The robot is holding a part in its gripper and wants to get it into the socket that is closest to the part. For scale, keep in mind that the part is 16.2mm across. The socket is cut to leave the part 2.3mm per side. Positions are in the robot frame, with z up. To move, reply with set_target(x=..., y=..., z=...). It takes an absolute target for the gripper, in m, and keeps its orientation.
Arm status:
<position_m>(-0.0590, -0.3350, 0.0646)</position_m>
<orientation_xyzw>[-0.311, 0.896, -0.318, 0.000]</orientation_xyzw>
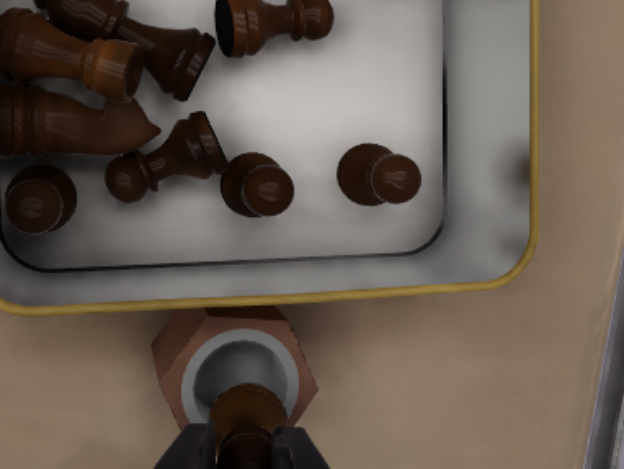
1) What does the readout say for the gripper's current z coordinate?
0.0646 m
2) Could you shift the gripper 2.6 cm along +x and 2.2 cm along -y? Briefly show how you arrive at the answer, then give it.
Now at (-0.0590, -0.3350, 0.0646)
Move by (0.0260, -0.0220, 0.0000)
x: -0.0590 + 0.0260 = -0.0330
y: -0.3350 - 0.0220 = -0.3570
z: 0.0646 + 0.0000 = 0.0646
Answer: set_target(x=-0.0330, y=-0.3570, z=0.0646)
